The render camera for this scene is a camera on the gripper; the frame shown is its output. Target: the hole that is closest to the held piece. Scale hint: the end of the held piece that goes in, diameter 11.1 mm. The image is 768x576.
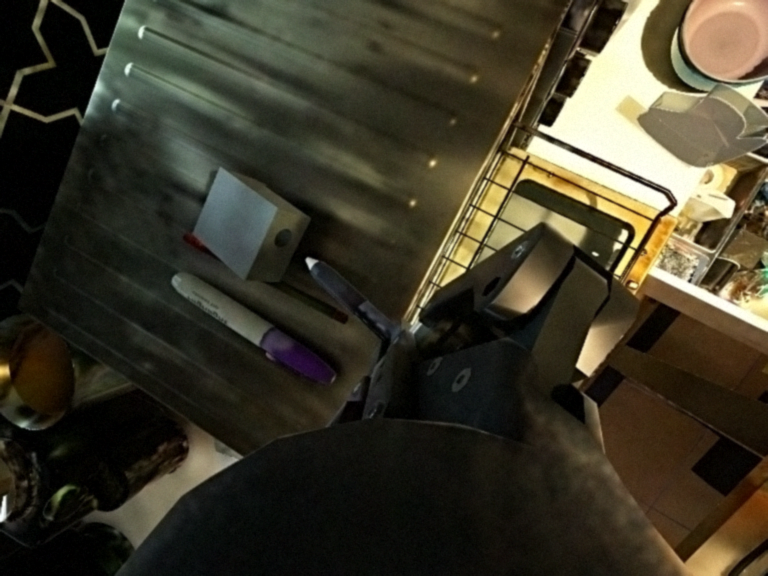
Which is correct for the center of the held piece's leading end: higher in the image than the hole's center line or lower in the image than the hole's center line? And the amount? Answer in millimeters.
Lower, 1.0 mm

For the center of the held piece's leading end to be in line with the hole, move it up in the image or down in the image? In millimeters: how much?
Up, 1.0 mm

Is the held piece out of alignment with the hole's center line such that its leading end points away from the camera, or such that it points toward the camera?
Toward

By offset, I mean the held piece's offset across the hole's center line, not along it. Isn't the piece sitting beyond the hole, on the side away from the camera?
Yes

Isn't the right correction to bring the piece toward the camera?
Yes
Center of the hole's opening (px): (283, 238)
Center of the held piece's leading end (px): (307, 258)
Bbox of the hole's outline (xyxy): [274, 228, 291, 247]
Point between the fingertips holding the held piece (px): (405, 346)
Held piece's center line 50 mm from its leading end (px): (369, 316)
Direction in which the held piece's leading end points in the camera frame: [-0.72, -0.61, 0.33]
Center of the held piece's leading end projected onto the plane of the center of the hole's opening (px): (284, 241)
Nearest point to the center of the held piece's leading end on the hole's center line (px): (306, 255)
